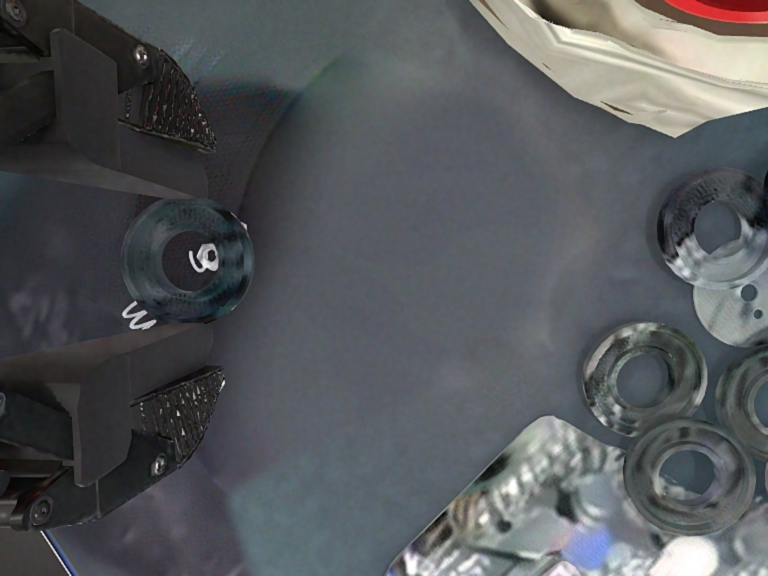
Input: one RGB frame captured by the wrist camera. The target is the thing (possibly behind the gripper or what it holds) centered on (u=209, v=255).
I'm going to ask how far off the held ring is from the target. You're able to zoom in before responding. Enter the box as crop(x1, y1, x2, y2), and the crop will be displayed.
crop(60, 150, 280, 370)
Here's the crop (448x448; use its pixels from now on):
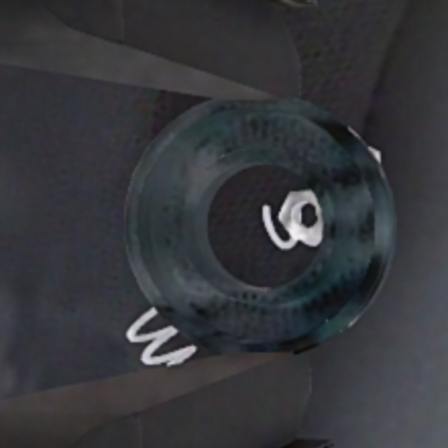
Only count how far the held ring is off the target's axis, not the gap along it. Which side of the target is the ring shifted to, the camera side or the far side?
The far side, 5.4 mm.
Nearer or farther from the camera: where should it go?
nearer
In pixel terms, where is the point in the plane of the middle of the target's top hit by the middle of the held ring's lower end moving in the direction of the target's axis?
[274, 226]
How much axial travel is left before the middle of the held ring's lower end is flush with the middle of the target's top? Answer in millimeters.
2.7 mm
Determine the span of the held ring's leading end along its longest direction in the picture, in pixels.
259
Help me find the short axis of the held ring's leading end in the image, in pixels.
253
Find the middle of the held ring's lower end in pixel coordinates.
[269, 226]
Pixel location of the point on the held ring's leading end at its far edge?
[140, 221]
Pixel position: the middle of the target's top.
[304, 213]
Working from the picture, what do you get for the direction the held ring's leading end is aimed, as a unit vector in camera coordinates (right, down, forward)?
[0.00, -0.04, 1.00]
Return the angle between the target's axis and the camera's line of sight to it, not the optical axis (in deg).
19.5
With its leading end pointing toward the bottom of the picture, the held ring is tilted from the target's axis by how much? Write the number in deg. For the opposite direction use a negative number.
+0.3
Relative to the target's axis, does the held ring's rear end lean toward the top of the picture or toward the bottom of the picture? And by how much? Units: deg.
0.3° up
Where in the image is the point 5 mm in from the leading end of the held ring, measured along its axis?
[258, 226]
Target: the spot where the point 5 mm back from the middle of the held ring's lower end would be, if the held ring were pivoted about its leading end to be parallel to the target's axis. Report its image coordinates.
[258, 226]
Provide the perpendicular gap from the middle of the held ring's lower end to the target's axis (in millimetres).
6.0
